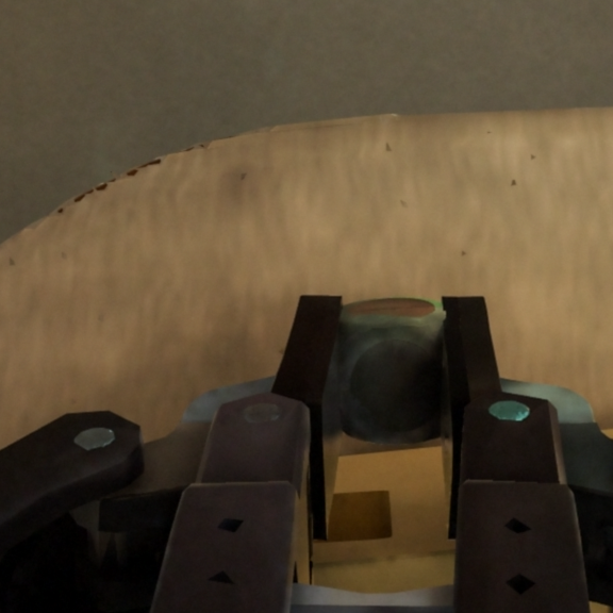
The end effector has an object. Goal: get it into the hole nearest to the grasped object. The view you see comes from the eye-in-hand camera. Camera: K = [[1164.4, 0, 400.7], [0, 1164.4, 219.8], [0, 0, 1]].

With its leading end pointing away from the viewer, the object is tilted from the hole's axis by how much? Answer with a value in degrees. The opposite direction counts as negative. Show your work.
Leading end at [399, 425]
10 mm back along its center line: [393, 364]
If it were straight, that would be at [393, 363]
The difference has a component of 1.3 px toward the viewer
At about 1.34 px/mm, that's 1.3 / 1.34 = 1.0 mm
Its tail end leans asin(1.0 / 10) = 6° that way, so its leading end points away from the viewer
Final answer: 6

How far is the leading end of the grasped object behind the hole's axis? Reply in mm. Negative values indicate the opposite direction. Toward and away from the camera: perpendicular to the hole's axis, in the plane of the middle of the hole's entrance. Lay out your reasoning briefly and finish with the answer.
Leading end at [399, 425], hole at [322, 516]
Gap along the axis ≈ 14.3 mm
Pushed straight in, it lands at [407, 513]
Its miss has a component of 6.5 px toward the viewer
Scale that way ≈ 2.09 px/mm
Offset = 6.5 / 2.09 = 3.1 mm
Final answer: -3.1

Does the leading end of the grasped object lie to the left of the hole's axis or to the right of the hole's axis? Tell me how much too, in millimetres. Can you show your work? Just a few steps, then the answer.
Leading end at [399, 425], hole at [322, 516]
Gap along the axis ≈ 14.3 mm
Pushed straight in, it lands at [407, 513]
Its miss has a component of 85.4 px to the right
Scale that way ≈ 6.3 px/mm
Offset = 85.4 / 6.3 = 13.6 mm
Final answer: 13.6 mm right
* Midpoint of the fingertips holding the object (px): [396, 350]
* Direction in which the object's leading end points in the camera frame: [0.09, 0.98, 0.18]
